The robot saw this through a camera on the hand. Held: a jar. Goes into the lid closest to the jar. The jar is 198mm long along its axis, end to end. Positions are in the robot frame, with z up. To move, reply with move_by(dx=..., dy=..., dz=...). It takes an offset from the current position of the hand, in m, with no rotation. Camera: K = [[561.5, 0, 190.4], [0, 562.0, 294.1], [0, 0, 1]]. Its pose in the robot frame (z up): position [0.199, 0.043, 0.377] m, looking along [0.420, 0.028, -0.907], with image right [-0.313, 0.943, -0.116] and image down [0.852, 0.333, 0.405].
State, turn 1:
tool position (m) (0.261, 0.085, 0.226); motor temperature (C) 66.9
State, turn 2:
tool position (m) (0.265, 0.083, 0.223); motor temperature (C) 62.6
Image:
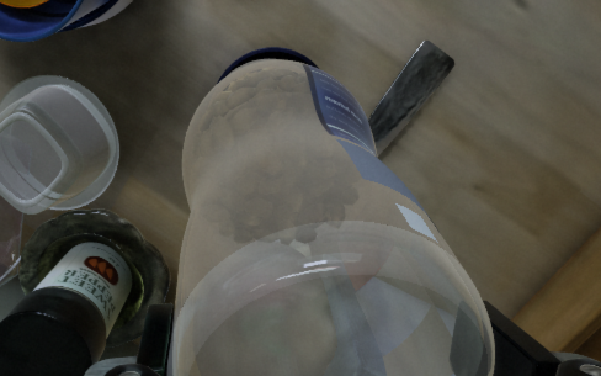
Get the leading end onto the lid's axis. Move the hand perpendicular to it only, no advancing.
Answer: move_by(dx=-0.003, dy=0.002, dz=0.000)
